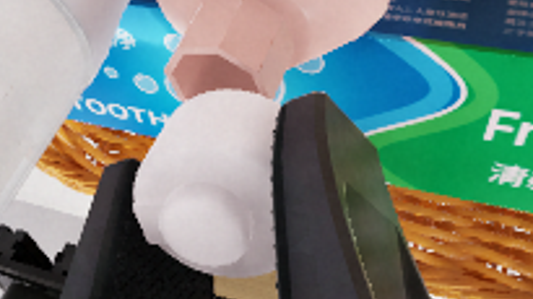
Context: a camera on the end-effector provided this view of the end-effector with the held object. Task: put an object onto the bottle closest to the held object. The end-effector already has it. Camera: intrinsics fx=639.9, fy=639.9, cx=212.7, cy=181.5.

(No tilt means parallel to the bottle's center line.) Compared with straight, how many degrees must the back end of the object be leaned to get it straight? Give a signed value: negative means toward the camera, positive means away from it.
+20°

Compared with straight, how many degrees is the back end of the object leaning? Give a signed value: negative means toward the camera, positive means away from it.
-20°

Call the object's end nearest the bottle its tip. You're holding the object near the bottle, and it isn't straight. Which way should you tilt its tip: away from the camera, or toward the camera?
toward

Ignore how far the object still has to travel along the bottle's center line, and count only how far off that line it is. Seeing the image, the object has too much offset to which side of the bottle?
The right

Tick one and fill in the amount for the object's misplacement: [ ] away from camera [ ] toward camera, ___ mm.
Toward camera, 6.1 mm

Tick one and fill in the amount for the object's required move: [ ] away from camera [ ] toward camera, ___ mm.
Away from camera, 6.1 mm

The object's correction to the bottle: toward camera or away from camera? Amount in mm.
Away from camera, 6.1 mm.
